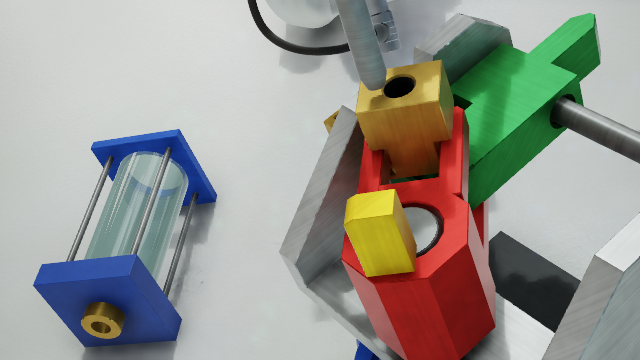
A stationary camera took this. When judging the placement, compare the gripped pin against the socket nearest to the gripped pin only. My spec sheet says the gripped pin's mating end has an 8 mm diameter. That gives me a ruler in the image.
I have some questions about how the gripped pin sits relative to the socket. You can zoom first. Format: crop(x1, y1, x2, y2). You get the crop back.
crop(310, 20, 470, 180)
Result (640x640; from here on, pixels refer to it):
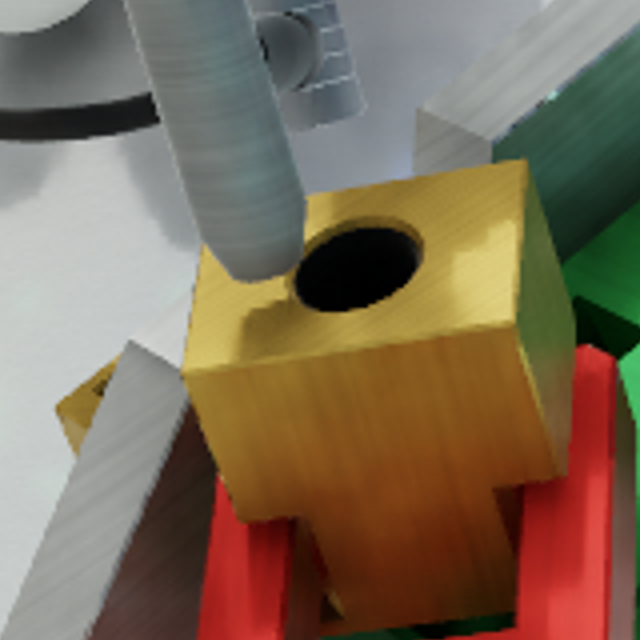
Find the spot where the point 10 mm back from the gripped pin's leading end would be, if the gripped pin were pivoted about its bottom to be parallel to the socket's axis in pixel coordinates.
(228, 161)
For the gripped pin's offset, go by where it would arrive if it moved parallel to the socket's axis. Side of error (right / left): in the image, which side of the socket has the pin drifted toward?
Left
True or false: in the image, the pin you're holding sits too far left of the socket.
True
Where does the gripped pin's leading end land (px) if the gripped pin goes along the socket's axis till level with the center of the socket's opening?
(282, 309)
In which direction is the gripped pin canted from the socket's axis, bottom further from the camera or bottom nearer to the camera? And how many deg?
20 degrees nearer
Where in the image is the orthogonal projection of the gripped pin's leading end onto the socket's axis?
(340, 224)
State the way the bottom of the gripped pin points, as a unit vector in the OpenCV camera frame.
[0.30, 0.88, 0.37]
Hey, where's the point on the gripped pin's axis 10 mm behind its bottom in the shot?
(227, 137)
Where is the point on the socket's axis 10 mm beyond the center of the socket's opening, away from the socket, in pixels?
(316, 156)
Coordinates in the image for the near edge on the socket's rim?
(368, 301)
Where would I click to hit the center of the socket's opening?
(354, 264)
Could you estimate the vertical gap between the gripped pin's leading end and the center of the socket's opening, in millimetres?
4
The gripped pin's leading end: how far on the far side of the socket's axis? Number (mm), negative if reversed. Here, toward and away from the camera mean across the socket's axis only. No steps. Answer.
-2
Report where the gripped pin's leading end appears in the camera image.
(268, 270)
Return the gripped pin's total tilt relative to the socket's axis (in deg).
20
